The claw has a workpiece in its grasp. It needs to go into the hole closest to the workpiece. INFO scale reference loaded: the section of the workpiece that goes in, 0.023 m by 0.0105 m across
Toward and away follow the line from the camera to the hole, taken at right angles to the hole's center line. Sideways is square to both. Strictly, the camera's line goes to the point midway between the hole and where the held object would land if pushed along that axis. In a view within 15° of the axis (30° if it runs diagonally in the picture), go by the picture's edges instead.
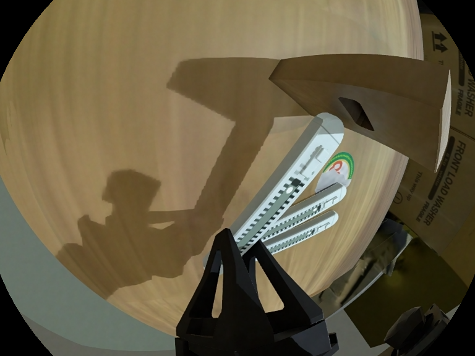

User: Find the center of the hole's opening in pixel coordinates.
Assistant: (357, 114)
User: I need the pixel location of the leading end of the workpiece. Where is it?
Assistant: (336, 117)
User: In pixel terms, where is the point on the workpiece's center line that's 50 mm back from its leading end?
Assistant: (286, 184)
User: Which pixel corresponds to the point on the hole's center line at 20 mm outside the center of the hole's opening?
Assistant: (338, 147)
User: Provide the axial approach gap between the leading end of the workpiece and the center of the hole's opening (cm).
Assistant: 0.24 cm
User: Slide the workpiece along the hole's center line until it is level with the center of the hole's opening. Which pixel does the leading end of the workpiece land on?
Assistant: (338, 114)
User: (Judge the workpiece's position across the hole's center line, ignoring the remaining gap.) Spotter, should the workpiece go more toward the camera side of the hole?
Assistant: Yes
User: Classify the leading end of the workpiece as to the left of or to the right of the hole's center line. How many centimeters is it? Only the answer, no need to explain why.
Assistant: Left, 0.90 cm
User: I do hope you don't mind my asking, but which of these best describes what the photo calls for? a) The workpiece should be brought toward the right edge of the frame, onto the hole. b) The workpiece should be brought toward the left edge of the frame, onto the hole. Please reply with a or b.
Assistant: a
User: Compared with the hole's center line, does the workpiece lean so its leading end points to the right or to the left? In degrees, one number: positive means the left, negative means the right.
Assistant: -4.6
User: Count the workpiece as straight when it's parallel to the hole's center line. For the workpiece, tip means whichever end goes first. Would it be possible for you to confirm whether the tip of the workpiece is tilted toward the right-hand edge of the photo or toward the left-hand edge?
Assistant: It is tilted toward the right-hand edge.
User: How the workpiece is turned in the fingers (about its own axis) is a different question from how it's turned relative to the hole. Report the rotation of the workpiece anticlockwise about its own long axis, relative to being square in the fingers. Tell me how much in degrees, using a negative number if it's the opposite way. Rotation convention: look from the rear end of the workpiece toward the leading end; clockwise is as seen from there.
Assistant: -0.4
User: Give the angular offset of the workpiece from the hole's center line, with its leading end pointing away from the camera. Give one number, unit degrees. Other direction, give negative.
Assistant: -3.9
